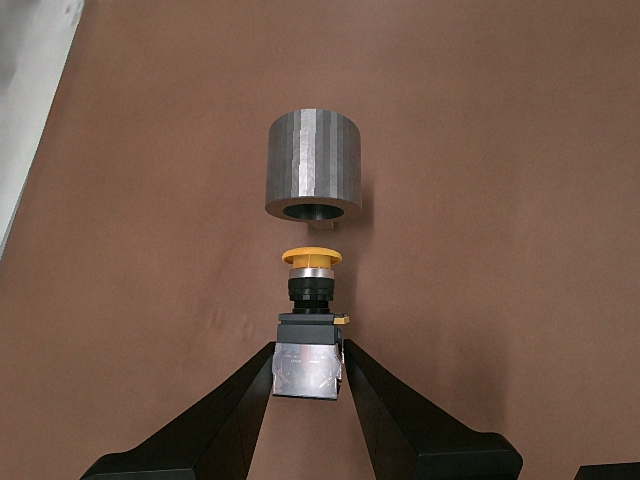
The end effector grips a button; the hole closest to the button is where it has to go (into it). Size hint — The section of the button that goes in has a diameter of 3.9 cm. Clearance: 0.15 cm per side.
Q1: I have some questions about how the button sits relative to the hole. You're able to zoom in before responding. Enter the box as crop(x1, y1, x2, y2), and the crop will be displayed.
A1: crop(110, 150, 420, 460)
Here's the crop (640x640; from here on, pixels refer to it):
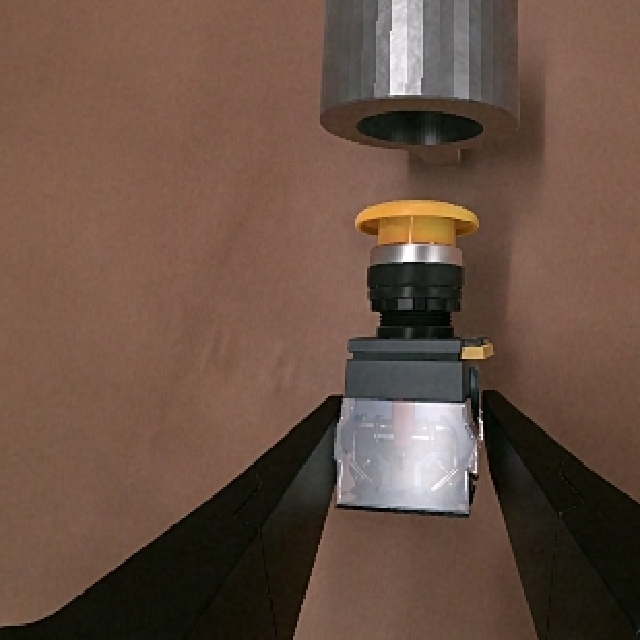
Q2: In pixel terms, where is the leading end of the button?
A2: (417, 210)
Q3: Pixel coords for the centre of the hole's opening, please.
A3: (420, 130)
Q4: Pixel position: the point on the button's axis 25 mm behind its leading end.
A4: (416, 289)
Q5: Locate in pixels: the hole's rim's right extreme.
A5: (482, 131)
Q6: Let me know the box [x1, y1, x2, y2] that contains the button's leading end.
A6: [365, 196, 468, 221]
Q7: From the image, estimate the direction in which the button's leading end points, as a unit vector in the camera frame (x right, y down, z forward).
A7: [0.00, -0.95, 0.31]
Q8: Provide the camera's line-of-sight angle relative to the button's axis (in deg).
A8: 75
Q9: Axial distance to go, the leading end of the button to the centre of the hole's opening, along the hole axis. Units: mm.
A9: 26.8 mm
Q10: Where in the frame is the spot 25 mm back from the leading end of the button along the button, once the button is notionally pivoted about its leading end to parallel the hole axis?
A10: (415, 289)
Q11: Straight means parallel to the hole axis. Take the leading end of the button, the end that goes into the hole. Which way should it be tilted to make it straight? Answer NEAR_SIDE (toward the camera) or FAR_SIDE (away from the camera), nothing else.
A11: NEAR_SIDE
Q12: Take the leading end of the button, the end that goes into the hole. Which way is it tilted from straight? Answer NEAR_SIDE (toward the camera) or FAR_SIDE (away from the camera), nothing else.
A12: FAR_SIDE
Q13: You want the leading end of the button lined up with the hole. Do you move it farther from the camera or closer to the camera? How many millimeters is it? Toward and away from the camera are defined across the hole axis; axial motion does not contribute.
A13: Can't tell exactly from this view: somewhere between 8.0 mm closer and 3.0 mm farther. I'd look again from closer, or from another side.
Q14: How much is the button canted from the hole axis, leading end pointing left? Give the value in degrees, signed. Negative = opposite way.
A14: 0
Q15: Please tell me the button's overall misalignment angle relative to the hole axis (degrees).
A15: 10
